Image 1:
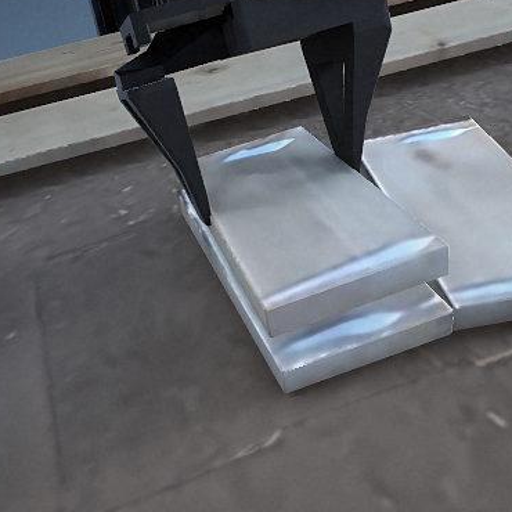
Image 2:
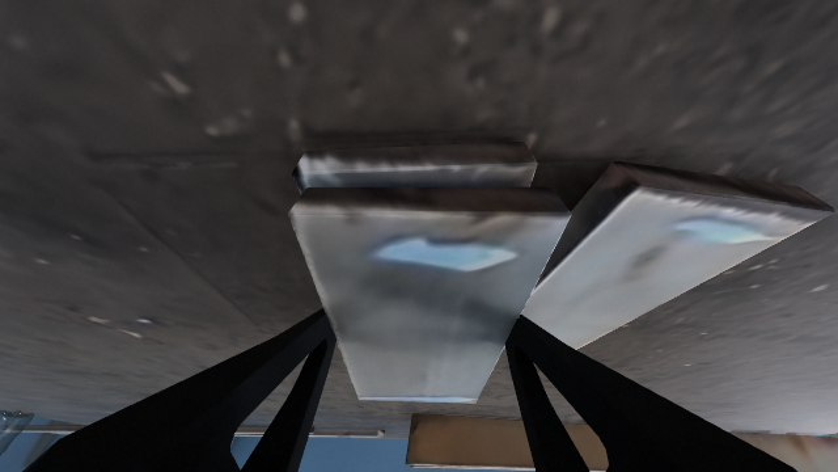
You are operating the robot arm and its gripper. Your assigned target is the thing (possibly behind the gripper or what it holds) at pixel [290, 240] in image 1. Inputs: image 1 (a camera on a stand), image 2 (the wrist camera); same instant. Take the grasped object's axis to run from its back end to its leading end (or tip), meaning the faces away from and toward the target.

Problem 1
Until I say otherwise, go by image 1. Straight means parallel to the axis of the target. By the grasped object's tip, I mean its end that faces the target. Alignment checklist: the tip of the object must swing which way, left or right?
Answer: left
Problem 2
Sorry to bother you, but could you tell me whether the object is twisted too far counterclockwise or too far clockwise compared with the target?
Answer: Clockwise
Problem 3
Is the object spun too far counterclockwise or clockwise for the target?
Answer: Clockwise
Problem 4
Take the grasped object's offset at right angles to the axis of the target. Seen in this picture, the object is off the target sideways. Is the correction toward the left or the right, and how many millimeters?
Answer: Toward the left, 1 mm
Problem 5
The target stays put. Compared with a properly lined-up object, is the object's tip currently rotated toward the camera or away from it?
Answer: The tip is rotated 6° toward the camera.
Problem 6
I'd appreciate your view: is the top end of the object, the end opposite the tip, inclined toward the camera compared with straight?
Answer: No
